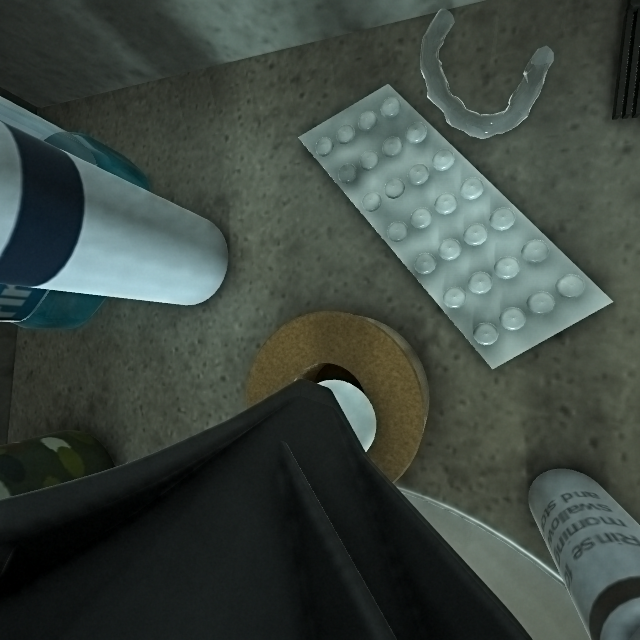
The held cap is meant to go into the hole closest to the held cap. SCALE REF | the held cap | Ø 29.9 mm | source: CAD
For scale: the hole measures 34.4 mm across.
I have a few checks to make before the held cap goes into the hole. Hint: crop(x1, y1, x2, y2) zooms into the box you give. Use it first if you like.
crop(230, 280, 480, 530)
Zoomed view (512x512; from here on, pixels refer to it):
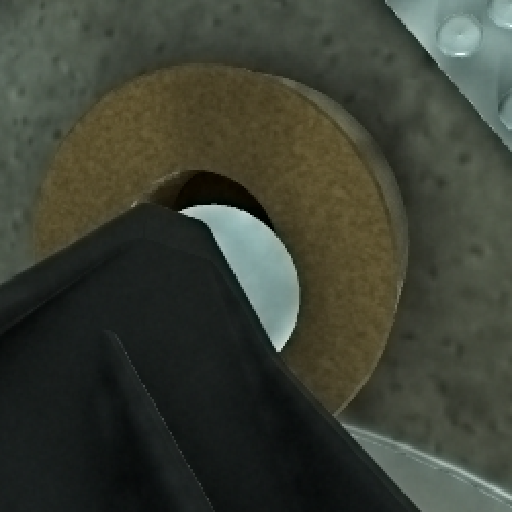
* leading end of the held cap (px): [224, 280]
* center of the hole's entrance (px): [196, 256]
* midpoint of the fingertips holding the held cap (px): [110, 285]
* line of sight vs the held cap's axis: 31°
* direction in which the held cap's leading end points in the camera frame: [0.43, -0.11, 0.90]
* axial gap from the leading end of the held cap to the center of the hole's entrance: 9 mm
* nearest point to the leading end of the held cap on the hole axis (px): [180, 265]
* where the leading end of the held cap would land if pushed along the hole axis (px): [238, 269]
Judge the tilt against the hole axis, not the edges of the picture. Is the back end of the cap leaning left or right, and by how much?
Left, 5°
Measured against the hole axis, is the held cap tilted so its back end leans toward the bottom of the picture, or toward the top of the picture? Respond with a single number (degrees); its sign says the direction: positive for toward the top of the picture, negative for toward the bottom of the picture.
-8
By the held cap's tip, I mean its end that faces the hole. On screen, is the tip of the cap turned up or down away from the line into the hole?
up
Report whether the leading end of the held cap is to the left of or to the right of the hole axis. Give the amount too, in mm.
9 mm right
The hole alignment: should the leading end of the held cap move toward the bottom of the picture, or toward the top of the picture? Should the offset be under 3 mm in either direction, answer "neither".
neither
